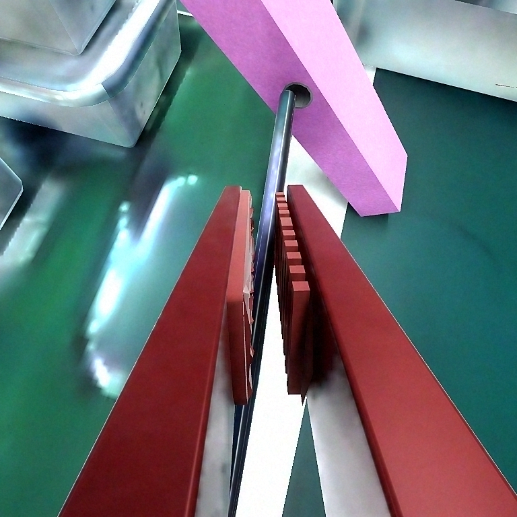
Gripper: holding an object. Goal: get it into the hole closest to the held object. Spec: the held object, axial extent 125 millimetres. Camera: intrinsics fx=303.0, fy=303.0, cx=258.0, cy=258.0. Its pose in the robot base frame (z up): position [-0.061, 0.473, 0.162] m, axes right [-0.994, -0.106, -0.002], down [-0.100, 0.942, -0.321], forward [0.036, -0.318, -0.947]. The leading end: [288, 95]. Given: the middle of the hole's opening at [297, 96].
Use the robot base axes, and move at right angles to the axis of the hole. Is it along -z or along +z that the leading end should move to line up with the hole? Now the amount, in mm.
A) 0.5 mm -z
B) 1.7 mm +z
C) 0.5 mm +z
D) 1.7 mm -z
D

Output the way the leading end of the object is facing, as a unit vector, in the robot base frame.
[-0.03, -1.00, -0.01]

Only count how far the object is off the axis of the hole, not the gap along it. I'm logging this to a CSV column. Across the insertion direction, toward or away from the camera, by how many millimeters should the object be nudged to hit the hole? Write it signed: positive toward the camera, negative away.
-1.3

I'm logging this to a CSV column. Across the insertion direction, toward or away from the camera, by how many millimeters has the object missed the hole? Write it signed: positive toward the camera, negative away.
1.3

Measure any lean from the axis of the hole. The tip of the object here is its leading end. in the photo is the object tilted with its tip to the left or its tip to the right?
left

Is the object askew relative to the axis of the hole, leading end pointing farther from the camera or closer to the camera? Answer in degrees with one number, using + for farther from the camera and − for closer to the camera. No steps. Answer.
1

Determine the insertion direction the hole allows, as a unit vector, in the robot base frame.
[-0.15, -0.99, 0.00]

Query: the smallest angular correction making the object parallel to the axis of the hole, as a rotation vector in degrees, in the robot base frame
[-1, 0, -7]

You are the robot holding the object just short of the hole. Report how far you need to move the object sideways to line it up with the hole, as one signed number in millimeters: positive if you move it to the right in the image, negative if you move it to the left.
+3.1 mm

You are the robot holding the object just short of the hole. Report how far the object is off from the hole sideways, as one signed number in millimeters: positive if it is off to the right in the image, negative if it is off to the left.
-3.1 mm
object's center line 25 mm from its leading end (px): [279, 157]
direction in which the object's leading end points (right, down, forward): [0.14, -0.93, 0.33]
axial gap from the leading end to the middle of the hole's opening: 2.2 mm
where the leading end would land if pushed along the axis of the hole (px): [289, 90]
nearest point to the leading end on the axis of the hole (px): [296, 101]
